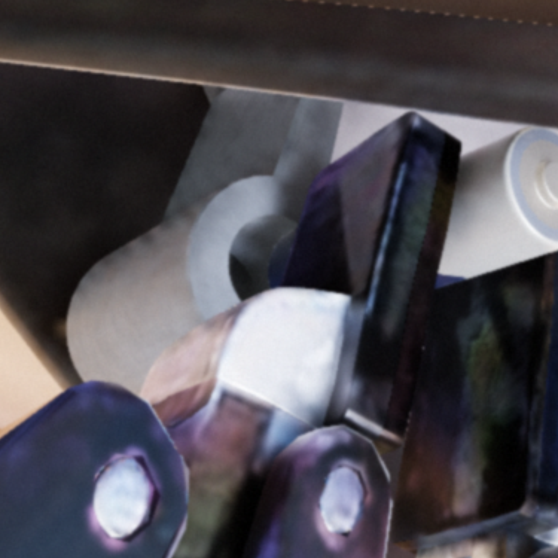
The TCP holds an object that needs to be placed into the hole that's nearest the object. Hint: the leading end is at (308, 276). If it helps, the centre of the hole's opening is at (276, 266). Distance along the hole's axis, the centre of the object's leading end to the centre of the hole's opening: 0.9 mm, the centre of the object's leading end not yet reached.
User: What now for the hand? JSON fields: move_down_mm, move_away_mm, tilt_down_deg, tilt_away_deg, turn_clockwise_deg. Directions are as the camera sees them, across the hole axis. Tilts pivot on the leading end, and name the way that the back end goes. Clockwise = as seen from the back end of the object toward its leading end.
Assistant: {"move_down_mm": -3.1, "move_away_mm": -3.9, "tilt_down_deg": -1, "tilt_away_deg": 0, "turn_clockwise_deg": 0}
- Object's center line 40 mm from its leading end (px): (496, 205)
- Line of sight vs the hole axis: 34°
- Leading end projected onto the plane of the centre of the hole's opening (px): (305, 277)
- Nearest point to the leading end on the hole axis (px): (279, 265)
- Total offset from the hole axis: 5.0 mm
